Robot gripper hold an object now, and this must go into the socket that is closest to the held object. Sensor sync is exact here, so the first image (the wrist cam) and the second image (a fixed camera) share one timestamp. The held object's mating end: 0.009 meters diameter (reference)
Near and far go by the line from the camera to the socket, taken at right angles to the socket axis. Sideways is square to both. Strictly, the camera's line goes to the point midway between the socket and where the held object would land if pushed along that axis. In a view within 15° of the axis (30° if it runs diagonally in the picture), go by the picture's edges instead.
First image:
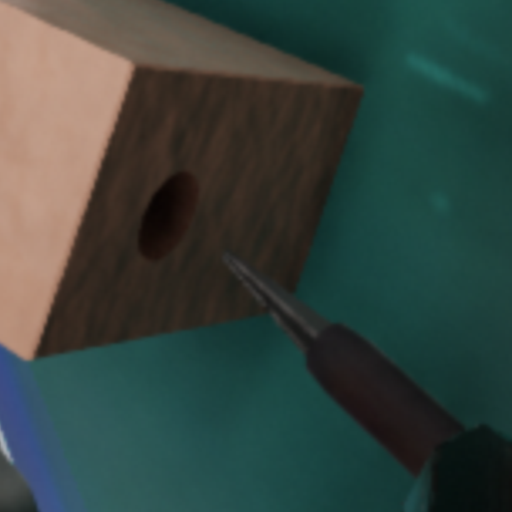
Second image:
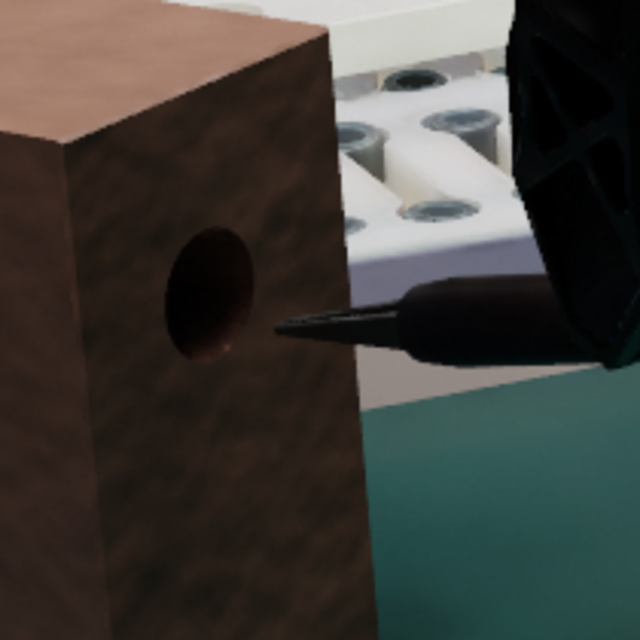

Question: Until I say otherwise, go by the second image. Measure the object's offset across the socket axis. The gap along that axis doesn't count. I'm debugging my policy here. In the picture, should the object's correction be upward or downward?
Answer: Upward
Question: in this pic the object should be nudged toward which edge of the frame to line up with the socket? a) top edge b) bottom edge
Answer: a
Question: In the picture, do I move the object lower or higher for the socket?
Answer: Move it higher in the picture.
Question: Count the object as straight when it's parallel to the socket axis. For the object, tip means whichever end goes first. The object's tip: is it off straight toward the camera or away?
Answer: Away, by 13°.
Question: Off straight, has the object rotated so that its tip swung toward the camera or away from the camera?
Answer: Away from the camera
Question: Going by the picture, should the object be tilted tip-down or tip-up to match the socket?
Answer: tip-up
